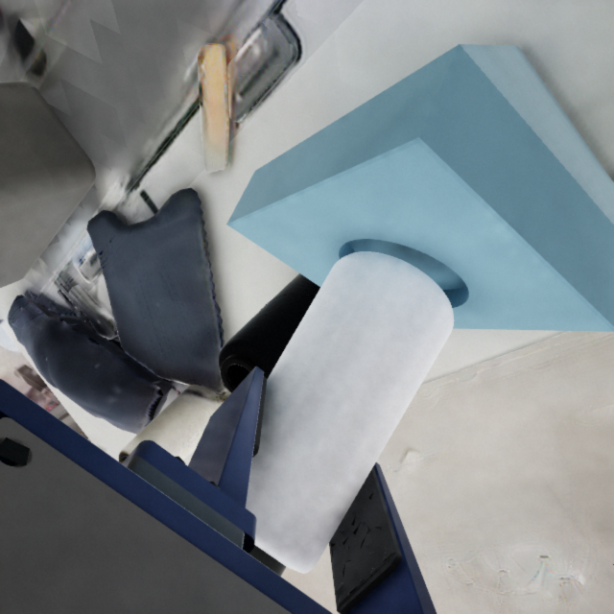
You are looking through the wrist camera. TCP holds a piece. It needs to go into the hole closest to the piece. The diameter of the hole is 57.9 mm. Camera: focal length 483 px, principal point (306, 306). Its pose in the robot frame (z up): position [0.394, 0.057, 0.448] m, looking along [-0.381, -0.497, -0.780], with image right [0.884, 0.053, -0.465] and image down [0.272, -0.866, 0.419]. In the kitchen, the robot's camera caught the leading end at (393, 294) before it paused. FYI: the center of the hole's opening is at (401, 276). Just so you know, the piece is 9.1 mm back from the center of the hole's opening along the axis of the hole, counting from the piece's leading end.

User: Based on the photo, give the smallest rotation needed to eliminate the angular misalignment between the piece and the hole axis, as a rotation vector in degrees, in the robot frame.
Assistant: [13, 3, 3]
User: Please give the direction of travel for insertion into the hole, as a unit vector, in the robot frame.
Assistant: [0.01, 0.65, -0.76]
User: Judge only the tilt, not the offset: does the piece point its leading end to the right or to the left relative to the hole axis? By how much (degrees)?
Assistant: Right, 7°
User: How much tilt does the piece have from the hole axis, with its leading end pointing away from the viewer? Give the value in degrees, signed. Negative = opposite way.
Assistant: 12
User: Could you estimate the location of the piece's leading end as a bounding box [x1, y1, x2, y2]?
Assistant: [338, 249, 454, 334]
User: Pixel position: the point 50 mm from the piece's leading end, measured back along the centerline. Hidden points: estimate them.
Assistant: (337, 391)
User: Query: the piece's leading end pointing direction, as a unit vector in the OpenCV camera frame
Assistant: [0.51, -0.75, 0.43]
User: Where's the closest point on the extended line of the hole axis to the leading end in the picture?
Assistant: (393, 295)
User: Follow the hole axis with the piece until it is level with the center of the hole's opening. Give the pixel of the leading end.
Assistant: (401, 276)
